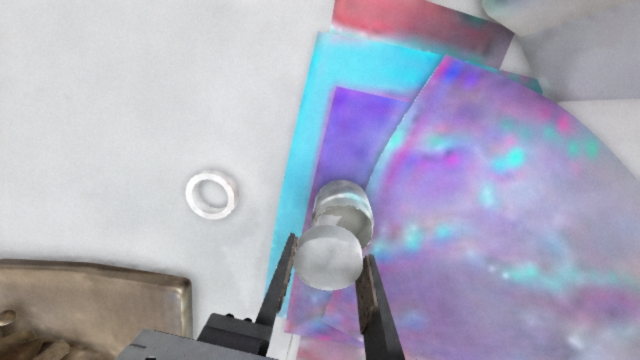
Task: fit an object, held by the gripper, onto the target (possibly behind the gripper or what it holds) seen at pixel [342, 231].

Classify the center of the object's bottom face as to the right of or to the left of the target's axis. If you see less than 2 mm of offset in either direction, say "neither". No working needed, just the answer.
Left

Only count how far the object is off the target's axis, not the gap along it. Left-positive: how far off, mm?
11.1 mm

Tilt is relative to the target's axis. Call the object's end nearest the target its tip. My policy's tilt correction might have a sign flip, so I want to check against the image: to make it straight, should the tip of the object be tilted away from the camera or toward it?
The tip should be tilted away from the camera.

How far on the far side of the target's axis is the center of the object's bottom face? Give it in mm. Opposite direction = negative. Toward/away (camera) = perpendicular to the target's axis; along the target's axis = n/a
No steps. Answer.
13.4

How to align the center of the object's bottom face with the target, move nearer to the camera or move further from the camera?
Nearer
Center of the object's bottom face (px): [328, 251]
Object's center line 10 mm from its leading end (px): [327, 260]
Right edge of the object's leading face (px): [361, 251]
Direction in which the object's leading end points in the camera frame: [0.07, -0.44, 0.90]
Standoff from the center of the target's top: 6.1 mm
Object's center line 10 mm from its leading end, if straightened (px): [327, 258]
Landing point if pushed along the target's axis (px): [328, 246]
